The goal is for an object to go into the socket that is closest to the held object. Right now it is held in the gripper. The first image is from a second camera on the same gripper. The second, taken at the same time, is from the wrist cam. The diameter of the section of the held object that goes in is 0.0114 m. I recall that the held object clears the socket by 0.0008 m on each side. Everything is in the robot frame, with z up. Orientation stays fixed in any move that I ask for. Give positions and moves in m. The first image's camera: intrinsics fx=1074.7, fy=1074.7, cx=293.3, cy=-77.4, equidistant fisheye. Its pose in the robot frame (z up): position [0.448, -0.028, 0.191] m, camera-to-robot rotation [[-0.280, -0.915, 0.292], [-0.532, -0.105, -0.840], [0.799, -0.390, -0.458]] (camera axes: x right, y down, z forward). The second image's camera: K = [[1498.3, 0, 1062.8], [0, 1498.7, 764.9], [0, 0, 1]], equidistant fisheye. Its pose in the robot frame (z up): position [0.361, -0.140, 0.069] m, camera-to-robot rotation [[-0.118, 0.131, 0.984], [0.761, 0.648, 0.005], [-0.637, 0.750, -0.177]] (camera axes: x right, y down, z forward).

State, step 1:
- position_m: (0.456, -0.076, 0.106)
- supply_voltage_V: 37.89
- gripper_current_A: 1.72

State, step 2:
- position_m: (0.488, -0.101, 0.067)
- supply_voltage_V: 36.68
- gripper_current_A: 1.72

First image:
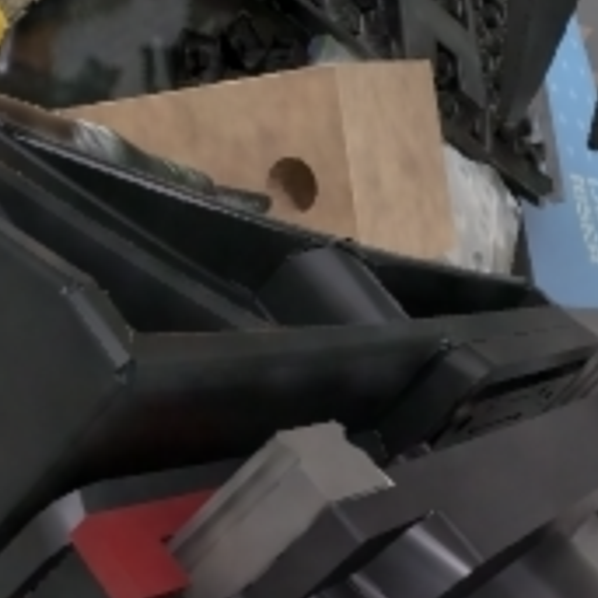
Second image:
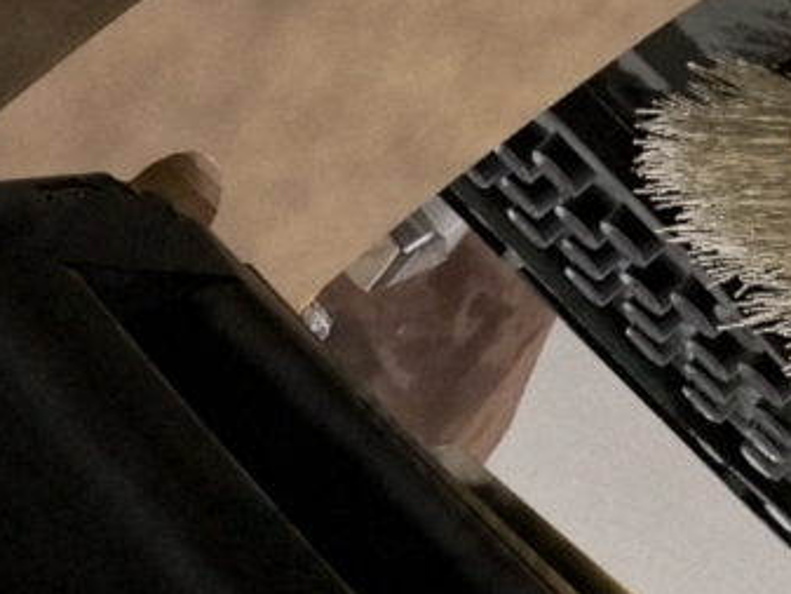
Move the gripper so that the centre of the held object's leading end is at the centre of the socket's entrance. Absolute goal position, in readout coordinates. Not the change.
(0.490, -0.113, 0.067)

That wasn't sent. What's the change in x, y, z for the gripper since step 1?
(0.032, -0.025, -0.039)

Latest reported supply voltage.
36.68 V

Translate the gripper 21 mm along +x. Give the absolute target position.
(0.509, -0.101, 0.067)
